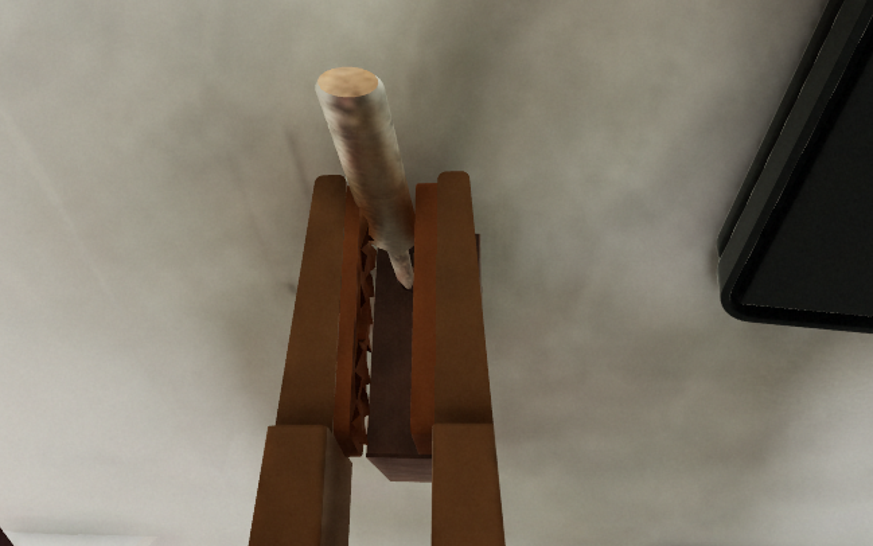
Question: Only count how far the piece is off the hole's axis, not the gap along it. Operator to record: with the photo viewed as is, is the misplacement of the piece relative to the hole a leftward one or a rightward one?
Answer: Leftward
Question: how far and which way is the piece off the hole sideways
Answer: 2 mm left
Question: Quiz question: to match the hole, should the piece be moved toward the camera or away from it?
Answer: Away from it
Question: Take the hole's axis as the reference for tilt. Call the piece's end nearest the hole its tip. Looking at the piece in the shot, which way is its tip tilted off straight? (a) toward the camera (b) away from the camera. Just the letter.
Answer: a
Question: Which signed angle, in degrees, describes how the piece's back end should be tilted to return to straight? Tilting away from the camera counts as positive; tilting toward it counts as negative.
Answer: -6°
